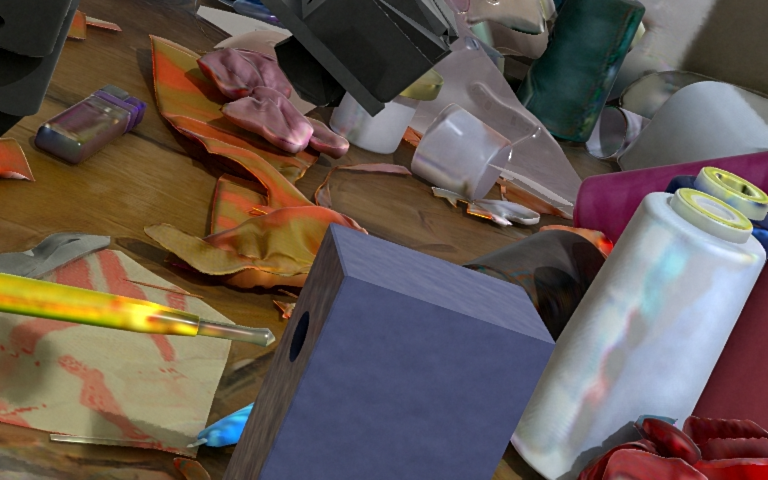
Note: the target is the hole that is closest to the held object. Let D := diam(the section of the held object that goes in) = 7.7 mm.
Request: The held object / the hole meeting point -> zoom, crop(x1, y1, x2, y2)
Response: crop(170, 260, 340, 430)
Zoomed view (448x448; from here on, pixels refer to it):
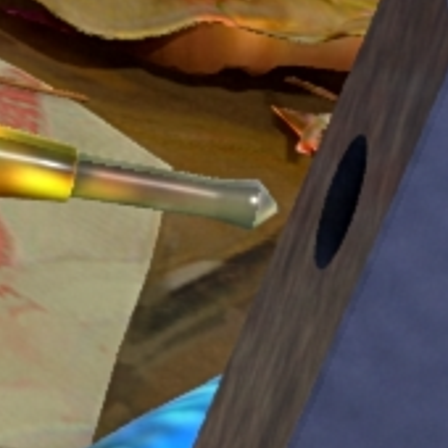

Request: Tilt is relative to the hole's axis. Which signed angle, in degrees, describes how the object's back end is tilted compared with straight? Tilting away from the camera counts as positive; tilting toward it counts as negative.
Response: +5.0°

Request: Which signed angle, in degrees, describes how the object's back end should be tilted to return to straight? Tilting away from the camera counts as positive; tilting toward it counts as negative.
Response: -5.0°
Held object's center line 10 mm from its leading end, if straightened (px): [173, 176]
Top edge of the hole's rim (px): [362, 133]

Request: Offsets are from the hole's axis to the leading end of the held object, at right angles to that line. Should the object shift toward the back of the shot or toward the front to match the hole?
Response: Toward the front
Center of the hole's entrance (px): [340, 201]

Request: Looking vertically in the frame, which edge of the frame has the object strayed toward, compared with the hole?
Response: The bottom edge
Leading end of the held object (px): [280, 210]

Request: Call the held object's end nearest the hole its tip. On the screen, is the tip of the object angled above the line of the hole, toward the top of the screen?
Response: Yes
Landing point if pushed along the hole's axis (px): [329, 225]
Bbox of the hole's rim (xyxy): [314, 133, 367, 270]
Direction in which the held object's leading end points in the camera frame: [0.97, 0.18, 0.18]
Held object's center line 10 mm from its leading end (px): [168, 190]
